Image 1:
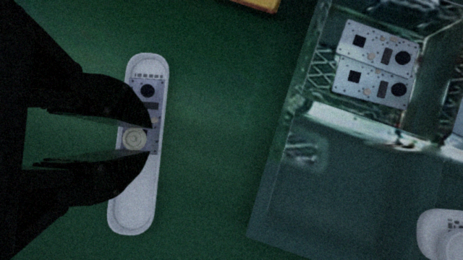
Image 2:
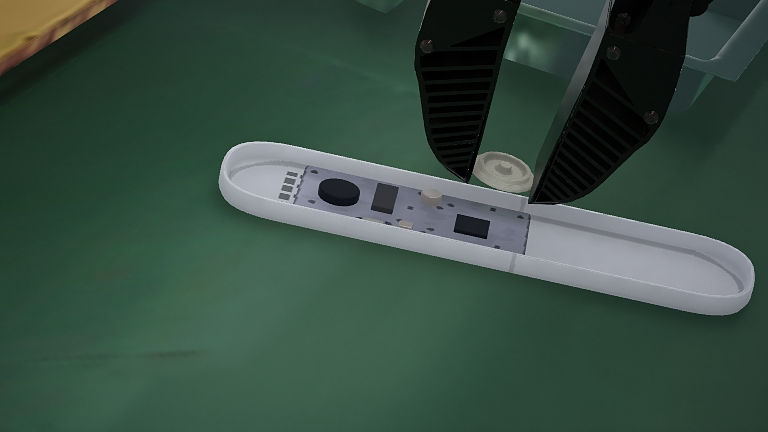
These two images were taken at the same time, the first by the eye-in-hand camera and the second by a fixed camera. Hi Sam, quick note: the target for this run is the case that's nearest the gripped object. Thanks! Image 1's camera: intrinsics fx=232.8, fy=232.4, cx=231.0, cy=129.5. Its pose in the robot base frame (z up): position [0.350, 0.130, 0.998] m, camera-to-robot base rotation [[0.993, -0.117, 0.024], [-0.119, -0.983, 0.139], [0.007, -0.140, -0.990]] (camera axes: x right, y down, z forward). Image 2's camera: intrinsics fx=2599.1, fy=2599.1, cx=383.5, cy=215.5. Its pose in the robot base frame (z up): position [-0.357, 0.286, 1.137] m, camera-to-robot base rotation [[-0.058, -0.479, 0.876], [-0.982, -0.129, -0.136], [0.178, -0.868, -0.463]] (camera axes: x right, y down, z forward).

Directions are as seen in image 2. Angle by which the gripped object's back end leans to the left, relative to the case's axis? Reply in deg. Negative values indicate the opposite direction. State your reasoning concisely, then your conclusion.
Leading end at (502, 174)
10 mm back along its center line: (512, 144)
If it were straight, that would be at (509, 143)
The difference has a component of 3.5 px to the right
At about 3.63 px/mm, that's 3.5 / 3.63 = 1.0 mm
Its back end leans asin(1.0 / 10) = 6° that way, so its leading end points to the left
=> -6
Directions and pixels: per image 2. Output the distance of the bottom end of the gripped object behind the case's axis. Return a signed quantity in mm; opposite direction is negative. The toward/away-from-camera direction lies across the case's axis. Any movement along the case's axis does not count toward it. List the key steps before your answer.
Image 2: leading end at (502, 174), case at (488, 218)
Image 1: leading end at (134, 138), case at (138, 139)
Let g be the gap along the axis, d the offset away from image 2's camera, and s the offset to the right in image 2
s ≈ 1.0 mm
In image 2 it looks 12.7 mm out along the axis: 0.89 g + 0.46 d = 12.7
In image 1 it looks 2.8 mm out along the axis: 0.37 g - 0.91 d - 0.16 s = 2.8
Solving: g = 13.2 mm, d = 2.1 mm
=> 2.1
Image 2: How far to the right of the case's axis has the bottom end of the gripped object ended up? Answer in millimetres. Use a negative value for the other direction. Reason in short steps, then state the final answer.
Leading end at (502, 174), case at (488, 218)
Gap along the axis ≈ 13.2 mm
Pushed straight in, it lands at (492, 216)
Its miss has a component of 3.6 px to the right
Scale that way ≈ 3.58 px/mm
Offset = 3.6 / 3.58 = 1.0 mm
=> 1.0
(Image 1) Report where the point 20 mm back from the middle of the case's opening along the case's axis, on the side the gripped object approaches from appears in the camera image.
(128, 136)
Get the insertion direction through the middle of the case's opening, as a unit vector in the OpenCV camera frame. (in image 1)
[-0.01, 0.14, 0.99]
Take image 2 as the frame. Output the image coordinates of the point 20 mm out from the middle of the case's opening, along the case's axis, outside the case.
(502, 155)
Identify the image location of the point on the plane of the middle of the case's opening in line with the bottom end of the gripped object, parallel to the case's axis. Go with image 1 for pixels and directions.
(141, 140)
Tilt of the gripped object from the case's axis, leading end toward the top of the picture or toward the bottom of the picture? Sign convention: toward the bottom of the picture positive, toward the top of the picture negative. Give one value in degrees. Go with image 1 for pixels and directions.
-6
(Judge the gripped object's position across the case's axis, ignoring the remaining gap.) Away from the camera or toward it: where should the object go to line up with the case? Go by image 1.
Away from it
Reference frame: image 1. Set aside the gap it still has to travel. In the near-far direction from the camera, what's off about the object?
It's too near the camera.
